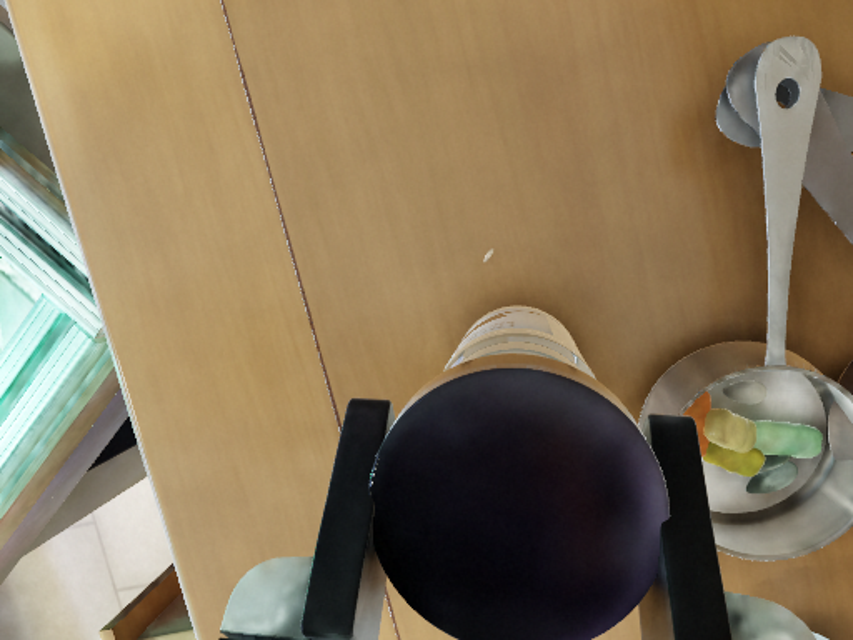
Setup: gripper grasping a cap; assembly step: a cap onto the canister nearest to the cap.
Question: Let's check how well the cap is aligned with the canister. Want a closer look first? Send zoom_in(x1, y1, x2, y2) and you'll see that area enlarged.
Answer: zoom_in(260, 120, 780, 640)
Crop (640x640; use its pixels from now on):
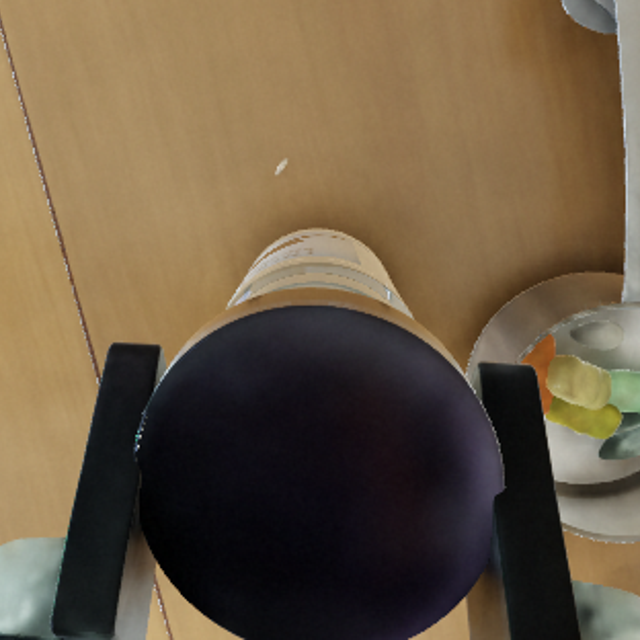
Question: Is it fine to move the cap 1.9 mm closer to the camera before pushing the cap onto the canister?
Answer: No. That move goes the wrong way. Shift the cap 1.9 mm farther from the camera. Then guide it straight on.
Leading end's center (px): (312, 449)
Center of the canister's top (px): (316, 389)
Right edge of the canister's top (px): (429, 394)
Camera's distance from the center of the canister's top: 14.0 cm
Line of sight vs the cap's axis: 22°
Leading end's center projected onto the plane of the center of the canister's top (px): (314, 378)
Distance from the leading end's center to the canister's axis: 1.9 mm
